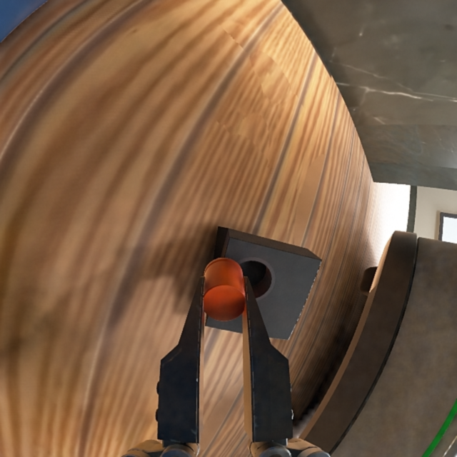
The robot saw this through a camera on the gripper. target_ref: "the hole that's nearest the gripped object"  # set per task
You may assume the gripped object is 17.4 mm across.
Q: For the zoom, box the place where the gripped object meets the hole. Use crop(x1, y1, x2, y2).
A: crop(140, 180, 320, 360)
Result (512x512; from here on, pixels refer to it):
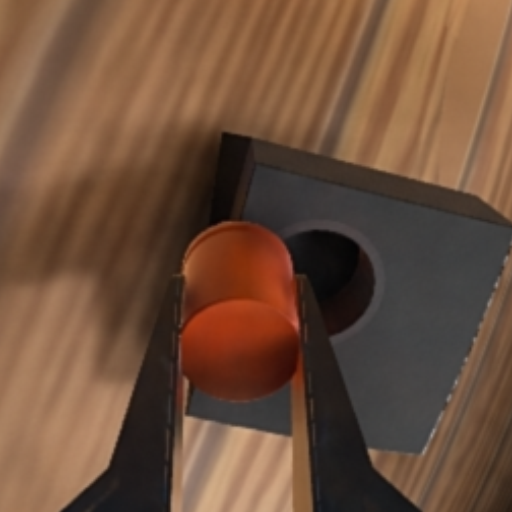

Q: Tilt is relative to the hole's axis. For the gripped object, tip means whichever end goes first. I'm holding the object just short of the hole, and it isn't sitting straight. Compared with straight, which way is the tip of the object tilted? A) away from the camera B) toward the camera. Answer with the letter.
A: B

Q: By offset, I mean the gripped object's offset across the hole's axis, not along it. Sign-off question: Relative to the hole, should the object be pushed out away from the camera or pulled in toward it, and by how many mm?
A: Out away from the camera, 5 mm

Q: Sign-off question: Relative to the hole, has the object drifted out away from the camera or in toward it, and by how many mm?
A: In toward the camera, 5 mm
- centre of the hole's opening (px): (315, 286)
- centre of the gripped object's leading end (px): (237, 270)
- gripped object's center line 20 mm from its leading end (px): (239, 337)
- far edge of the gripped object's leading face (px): (246, 316)
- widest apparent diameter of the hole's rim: 120 px
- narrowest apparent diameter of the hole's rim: 108 px
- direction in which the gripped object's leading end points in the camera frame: [-0.03, -0.25, 0.97]
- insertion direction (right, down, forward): [-0.02, -0.18, 0.98]
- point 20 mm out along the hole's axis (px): (333, 345)

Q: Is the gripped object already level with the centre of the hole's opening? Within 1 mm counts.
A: yes
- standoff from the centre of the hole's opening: 1 mm
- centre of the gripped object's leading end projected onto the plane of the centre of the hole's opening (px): (237, 268)
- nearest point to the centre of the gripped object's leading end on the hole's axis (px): (316, 288)
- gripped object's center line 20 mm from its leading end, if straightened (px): (237, 328)
